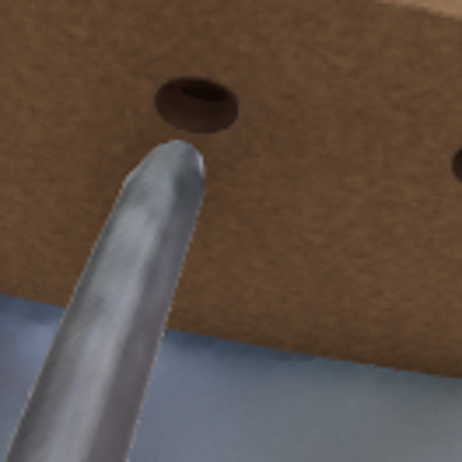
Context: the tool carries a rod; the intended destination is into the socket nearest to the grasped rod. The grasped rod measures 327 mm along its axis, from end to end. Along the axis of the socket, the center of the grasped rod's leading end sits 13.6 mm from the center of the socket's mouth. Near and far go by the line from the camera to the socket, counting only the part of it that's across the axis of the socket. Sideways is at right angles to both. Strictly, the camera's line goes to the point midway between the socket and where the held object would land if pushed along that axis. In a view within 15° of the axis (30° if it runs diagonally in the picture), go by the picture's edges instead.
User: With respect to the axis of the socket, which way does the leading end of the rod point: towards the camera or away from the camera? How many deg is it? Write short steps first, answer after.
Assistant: If it were straight, the rod would be seen about 41° from end-on
It's seen about 34° from end-on
Its tail end leans 41 - 34 = 7° towards the camera, so its leading end points away from the camera
Answer: 7 deg away

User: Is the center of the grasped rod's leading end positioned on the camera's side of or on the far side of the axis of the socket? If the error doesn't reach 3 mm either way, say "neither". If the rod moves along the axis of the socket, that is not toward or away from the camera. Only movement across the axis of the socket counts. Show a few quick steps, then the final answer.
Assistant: Leading end at (180, 149), socket at (196, 106)
Gap along the axis ≈ 13.6 mm
Pushed straight in, it lands at (194, 108)
Its miss has a component of 2.3 px away from the camera
Scale that way ≈ 3.86 px/mm
Offset = 2.3 / 3.86 = 0.6 mm
Answer: neither

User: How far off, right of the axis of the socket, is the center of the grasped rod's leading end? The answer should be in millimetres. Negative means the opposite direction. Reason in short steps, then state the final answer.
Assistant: Leading end at (180, 149), socket at (196, 106)
Gap along the axis ≈ 13.6 mm
Pushed straight in, it lands at (194, 108)
Its miss has a component of 0.9 px left
Scale that way ≈ 4.83 px/mm
Offset = 0.9 / 4.83 = 0.2 mm
Answer: -0.2
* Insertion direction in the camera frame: [0.04, -0.68, 0.73]
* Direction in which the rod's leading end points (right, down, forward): [0.03, -0.59, 0.81]
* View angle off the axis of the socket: 37 deg
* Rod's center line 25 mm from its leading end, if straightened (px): (151, 240)
